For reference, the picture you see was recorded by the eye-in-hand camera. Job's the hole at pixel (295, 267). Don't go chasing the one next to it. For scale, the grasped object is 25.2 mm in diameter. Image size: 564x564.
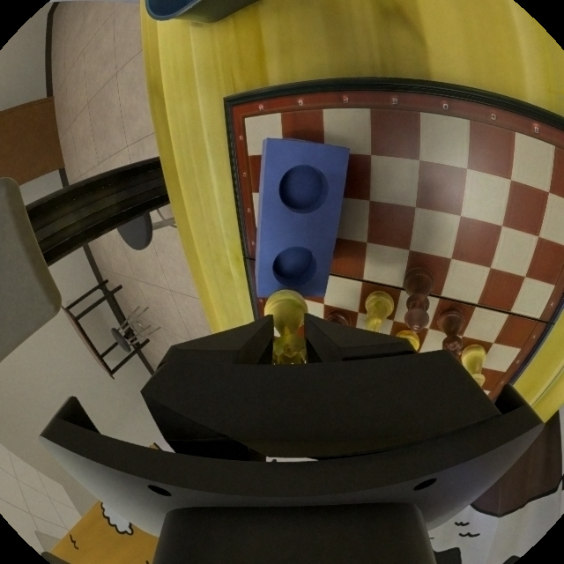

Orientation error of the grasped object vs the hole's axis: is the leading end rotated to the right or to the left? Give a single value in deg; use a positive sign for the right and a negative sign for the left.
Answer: +6.0
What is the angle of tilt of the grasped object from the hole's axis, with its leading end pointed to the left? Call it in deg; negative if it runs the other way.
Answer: -6.0
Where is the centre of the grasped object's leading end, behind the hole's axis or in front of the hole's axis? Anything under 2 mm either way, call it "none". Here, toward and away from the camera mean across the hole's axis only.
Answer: Behind
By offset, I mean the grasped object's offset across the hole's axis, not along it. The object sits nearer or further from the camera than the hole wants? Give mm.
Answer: Further, 12.8 mm.
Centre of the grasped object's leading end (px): (285, 304)
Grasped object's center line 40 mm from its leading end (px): (290, 356)
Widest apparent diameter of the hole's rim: 45 px
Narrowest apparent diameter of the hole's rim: 39 px
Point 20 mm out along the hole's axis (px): (301, 283)
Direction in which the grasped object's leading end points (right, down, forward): [-0.04, -0.54, 0.84]
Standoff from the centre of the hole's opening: 17.0 mm
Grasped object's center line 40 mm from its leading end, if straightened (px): (298, 353)
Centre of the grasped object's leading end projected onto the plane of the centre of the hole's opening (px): (281, 289)
